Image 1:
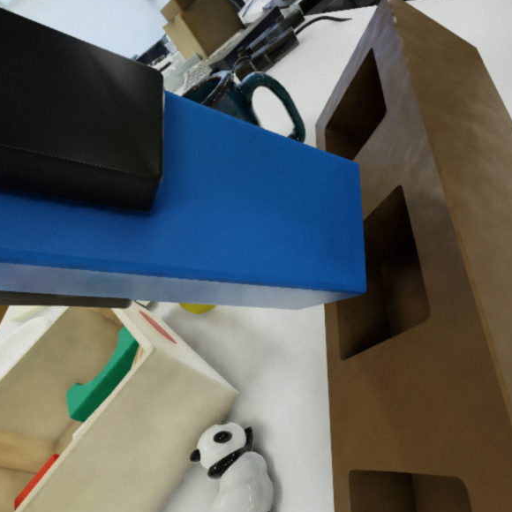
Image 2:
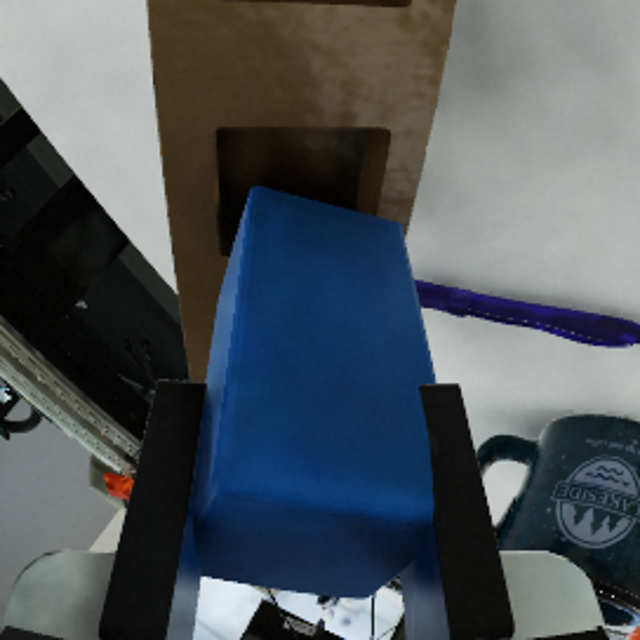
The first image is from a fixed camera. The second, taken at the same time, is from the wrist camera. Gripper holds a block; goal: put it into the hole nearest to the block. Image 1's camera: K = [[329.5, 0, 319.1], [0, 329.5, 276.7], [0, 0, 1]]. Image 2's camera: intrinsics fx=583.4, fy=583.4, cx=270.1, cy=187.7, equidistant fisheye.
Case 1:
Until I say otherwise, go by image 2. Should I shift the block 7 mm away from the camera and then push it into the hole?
Not yet. That move goes the wrong way. Swing the block's back end 4.2° right and 8.4° away from the camera, pivoting on its leading end. Roll it 14.0° counterclockwise, as seen from its back end. Shift the block 7 mm toward the camera. Then guide it straight in.

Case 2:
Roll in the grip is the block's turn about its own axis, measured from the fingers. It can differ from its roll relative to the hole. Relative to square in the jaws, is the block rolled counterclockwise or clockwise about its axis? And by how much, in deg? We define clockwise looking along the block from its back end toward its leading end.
clockwise, 14.7°

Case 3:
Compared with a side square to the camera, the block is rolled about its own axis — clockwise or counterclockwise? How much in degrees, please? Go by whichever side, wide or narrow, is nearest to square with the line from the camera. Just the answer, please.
clockwise, 18.4°
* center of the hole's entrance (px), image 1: (369, 276)
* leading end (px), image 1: (324, 243)
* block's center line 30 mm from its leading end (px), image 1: (198, 218)
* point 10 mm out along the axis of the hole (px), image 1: (333, 269)
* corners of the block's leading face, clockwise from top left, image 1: (295, 208), (360, 157), (368, 293), (295, 311)
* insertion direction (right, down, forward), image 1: [0.90, 0.18, 0.40]
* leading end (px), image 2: (305, 264)
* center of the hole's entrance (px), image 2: (298, 197)
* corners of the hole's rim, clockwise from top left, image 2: (211, 127), (393, 126), (369, 254), (217, 258)
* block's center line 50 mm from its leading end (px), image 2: (308, 492)
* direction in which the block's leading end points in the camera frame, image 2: [0.04, -0.52, 0.85]
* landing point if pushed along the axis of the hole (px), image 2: (300, 224)
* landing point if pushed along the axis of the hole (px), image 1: (364, 252)
